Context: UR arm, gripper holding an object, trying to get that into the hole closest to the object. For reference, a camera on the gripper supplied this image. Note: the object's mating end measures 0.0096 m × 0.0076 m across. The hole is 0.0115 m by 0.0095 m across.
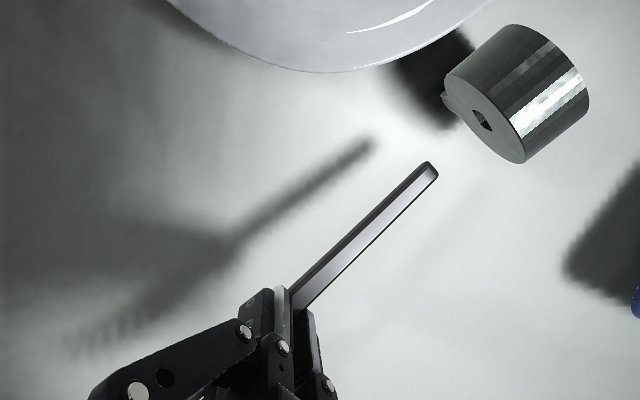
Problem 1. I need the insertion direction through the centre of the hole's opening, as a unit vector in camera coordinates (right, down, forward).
[0.76, -0.64, -0.12]
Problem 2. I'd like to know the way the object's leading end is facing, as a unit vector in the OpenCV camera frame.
[0.72, -0.69, 0.03]
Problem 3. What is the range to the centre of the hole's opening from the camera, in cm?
20.2 cm
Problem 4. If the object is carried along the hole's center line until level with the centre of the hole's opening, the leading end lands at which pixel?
(484, 125)
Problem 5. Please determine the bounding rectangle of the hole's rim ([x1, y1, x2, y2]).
[472, 109, 492, 131]
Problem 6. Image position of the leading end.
(433, 166)
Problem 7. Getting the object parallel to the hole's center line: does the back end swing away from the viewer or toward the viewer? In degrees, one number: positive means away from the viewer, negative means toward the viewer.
9
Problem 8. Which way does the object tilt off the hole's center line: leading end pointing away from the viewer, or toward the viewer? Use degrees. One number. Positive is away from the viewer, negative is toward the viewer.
9
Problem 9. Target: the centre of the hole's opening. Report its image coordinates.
(482, 120)
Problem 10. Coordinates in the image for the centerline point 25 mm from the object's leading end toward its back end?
(393, 204)
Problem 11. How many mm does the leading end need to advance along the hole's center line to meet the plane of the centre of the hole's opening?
28.8 mm
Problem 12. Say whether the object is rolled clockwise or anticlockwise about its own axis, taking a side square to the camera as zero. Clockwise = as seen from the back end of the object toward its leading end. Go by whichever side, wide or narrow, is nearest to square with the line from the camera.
clockwise
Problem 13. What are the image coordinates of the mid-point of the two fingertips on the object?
(279, 310)
